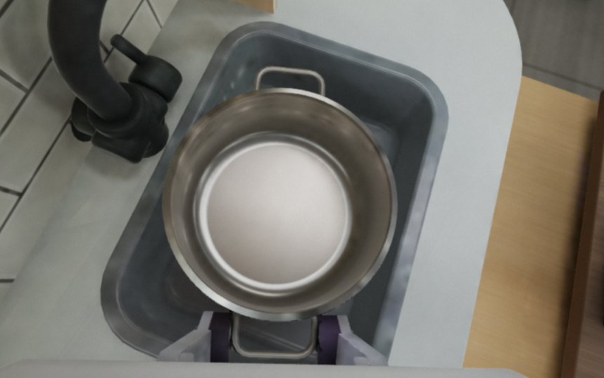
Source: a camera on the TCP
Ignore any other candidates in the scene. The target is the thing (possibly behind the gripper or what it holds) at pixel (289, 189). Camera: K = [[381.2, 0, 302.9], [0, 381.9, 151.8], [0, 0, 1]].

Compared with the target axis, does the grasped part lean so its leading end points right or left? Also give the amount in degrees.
Left, 5°
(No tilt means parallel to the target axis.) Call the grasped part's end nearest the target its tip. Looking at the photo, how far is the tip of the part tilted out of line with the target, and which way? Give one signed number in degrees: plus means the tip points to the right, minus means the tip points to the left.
-5°
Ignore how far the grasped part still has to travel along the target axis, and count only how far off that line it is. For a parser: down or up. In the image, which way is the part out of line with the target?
down
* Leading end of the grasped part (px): (278, 210)
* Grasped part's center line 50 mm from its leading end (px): (283, 195)
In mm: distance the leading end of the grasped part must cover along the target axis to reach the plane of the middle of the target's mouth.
Hard to tell from nearly end-on: about 0 to 24 mm. A look from the side would settle it.
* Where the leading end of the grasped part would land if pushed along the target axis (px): (278, 211)
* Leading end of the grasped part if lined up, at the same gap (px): (289, 187)
